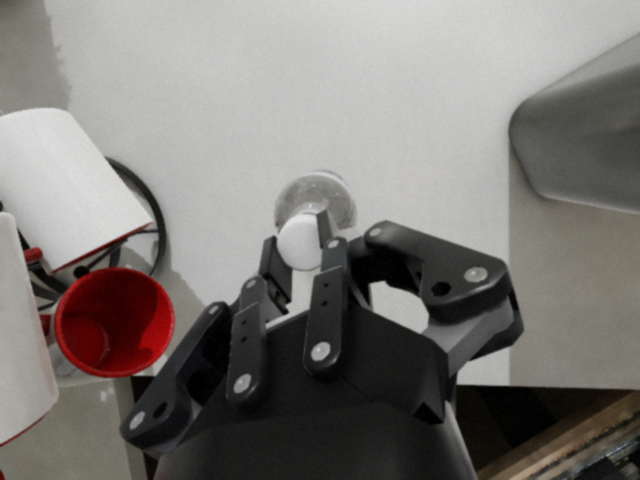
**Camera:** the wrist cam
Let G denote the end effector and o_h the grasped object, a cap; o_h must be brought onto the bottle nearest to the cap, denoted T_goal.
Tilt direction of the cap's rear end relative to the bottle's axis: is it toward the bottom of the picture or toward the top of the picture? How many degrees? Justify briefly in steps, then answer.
Leading end at (305, 239)
10 mm back along its center line: (304, 244)
If it were straight, that would be at (304, 244)
The difference has a component of 0.1 px toward the bottom of the picture
At about 1.74 px/mm, that's 0.1 / 1.74 = 0.1 mm
Its rear end leans asin(0.1 / 10) = 1° that way, so its leading end points toward the top of the picture
So: down, 1°
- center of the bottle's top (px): (310, 227)
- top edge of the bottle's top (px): (310, 203)
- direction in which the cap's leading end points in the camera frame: [0.05, -0.24, 0.97]
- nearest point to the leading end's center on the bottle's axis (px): (307, 236)
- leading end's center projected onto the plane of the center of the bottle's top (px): (309, 230)
